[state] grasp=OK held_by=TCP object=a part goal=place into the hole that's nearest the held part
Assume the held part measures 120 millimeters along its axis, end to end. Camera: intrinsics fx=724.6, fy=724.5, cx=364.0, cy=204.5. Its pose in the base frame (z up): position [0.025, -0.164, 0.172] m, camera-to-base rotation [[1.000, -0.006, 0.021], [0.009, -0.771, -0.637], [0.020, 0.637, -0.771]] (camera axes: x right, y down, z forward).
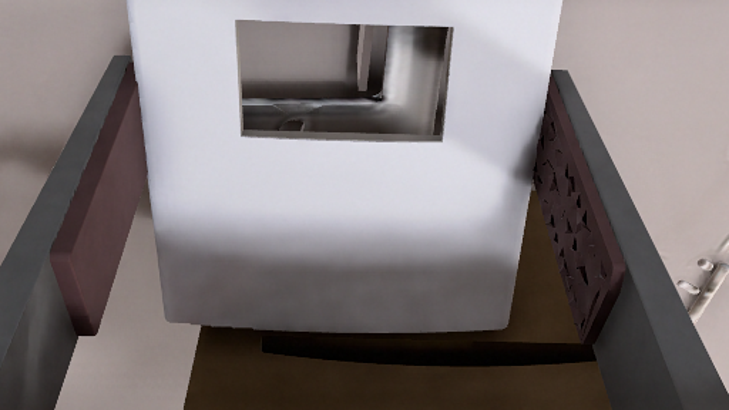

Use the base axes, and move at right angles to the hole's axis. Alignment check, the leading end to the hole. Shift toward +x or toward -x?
+x

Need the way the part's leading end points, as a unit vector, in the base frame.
[-0.03, -0.98, 0.18]

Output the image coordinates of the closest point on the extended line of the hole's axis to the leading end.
(436, 342)

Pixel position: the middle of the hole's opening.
(434, 352)

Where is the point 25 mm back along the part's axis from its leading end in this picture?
(339, 234)

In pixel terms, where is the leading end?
(337, 325)

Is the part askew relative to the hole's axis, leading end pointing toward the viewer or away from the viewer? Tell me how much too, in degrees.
Toward, 10 deg

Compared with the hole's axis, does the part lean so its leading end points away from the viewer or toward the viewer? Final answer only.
Toward

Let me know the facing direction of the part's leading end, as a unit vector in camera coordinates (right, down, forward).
[-0.04, 0.87, 0.48]

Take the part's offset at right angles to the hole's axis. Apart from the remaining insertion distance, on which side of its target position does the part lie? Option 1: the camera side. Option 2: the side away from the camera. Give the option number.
2

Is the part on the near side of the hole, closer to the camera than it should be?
No

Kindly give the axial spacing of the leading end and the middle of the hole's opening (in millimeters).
3.6 mm

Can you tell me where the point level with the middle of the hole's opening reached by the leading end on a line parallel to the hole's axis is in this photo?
(337, 335)

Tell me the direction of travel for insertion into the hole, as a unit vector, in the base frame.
[-0.04, -1.00, 0.00]
